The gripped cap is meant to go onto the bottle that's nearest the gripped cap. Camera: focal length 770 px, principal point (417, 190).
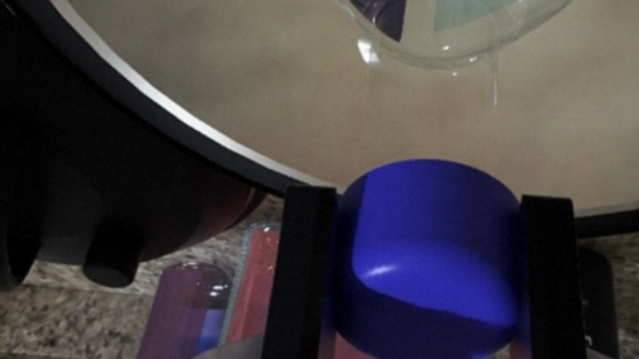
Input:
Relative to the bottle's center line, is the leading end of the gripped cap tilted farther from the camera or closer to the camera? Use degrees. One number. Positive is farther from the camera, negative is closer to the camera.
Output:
7.6
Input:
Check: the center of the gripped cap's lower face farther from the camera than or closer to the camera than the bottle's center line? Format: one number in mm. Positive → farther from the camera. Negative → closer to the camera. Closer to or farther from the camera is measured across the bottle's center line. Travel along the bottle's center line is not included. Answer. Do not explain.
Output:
-2.0
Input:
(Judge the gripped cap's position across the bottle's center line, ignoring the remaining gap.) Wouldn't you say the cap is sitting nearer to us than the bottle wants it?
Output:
Yes
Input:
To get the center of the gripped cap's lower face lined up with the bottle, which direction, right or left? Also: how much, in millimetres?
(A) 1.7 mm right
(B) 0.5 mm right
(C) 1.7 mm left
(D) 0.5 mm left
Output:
C
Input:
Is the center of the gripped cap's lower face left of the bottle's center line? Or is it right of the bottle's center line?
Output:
right
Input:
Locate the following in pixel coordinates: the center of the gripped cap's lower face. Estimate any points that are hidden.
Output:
(430, 224)
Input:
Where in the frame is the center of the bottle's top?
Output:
(431, 92)
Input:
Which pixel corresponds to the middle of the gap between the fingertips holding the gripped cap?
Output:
(428, 222)
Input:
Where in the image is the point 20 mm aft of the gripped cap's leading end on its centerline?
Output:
(423, 327)
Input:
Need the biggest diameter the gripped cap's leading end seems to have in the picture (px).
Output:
189 px
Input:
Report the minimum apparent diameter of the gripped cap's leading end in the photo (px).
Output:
123 px
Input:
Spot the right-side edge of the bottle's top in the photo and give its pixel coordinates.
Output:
(498, 97)
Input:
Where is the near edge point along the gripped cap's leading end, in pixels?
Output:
(435, 157)
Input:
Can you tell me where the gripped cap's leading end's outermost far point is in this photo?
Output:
(425, 280)
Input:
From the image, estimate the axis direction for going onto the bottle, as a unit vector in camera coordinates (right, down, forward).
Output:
[0.07, -0.81, 0.58]
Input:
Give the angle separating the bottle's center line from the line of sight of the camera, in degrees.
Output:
47.1 deg
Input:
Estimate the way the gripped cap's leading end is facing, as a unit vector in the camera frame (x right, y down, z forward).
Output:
[0.06, -0.73, 0.68]
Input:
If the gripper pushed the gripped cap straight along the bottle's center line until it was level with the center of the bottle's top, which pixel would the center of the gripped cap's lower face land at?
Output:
(440, 85)
